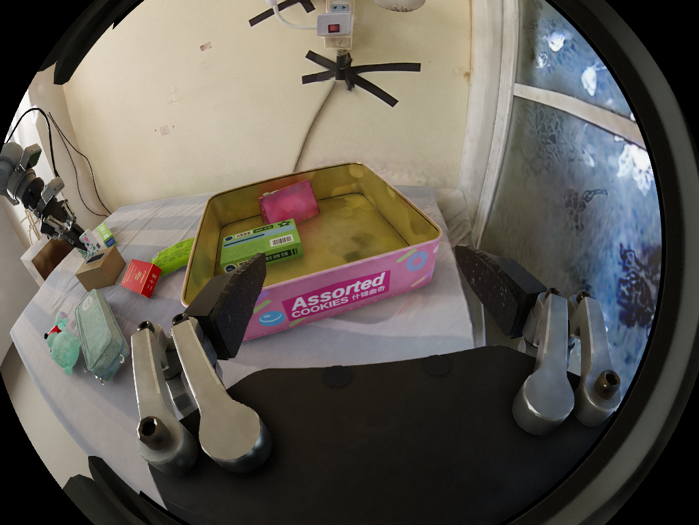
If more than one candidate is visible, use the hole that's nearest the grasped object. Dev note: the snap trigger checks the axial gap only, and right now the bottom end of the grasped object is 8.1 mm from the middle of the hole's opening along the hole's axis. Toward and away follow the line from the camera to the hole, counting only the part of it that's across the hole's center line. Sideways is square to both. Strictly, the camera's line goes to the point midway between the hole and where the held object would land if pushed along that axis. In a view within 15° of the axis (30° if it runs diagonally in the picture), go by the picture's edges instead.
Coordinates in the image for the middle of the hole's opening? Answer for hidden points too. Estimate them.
(95, 258)

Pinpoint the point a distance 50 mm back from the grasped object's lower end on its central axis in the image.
(80, 236)

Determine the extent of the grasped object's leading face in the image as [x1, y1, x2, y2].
[86, 246, 102, 262]

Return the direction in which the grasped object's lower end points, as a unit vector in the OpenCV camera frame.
[0.24, 0.71, 0.66]

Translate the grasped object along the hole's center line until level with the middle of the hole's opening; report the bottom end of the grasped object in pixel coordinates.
(96, 257)

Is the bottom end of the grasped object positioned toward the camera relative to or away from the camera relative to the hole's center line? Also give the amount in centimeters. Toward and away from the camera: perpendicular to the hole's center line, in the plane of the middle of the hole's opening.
Hard to tell from this view: somewhere between 1.30 cm toward and 1.80 cm away. I'd look again from closer, or from another side.

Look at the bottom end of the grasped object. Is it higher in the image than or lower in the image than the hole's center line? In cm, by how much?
Hard to tell from this view: somewhere between 1.00 cm higher and 0.00 cm. A closer look or another angle would help.

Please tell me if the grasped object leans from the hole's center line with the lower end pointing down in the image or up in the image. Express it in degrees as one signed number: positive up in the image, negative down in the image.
6

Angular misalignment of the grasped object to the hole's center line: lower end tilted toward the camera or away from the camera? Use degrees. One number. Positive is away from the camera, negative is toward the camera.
-9

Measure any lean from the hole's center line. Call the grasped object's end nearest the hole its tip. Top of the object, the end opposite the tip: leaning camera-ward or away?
Away
